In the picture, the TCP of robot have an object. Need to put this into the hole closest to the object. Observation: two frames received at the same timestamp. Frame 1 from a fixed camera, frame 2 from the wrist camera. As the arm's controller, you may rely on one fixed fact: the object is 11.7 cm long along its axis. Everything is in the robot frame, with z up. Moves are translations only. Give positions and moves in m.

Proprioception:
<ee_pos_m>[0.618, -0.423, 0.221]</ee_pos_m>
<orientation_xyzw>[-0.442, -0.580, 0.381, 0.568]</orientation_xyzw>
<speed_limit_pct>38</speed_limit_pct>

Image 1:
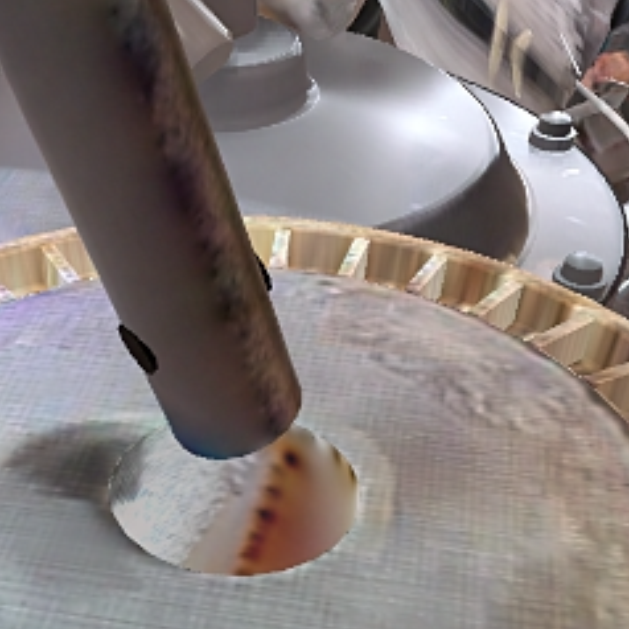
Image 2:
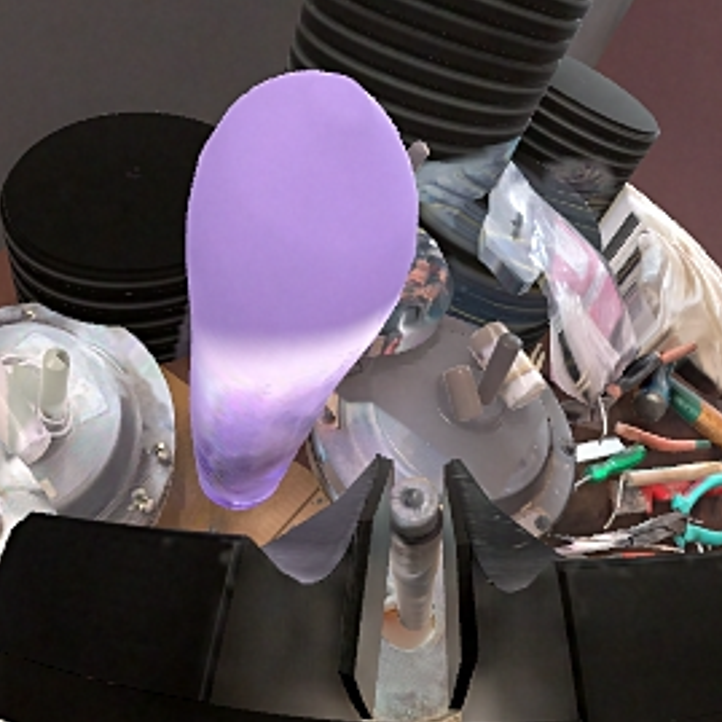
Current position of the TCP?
[0.618, -0.423, 0.221]
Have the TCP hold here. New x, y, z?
[0.618, -0.423, 0.221]
